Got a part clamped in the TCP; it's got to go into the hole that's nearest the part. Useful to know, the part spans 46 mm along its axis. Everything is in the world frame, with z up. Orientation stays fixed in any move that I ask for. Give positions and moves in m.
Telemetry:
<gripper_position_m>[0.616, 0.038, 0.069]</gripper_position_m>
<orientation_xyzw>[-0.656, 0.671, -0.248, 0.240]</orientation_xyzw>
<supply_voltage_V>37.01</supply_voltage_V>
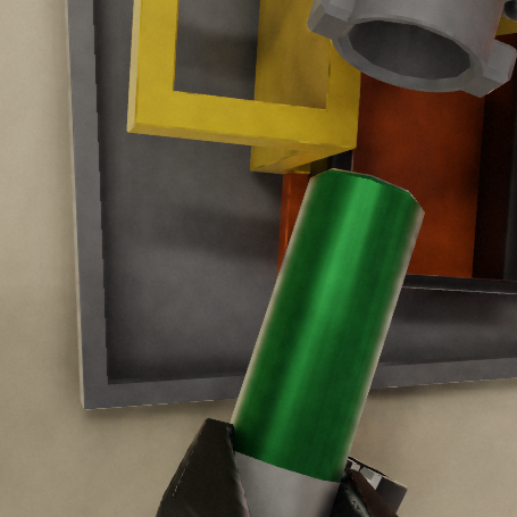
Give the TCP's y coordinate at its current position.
0.038 m

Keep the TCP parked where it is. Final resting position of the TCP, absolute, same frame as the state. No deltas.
[0.616, 0.038, 0.069]
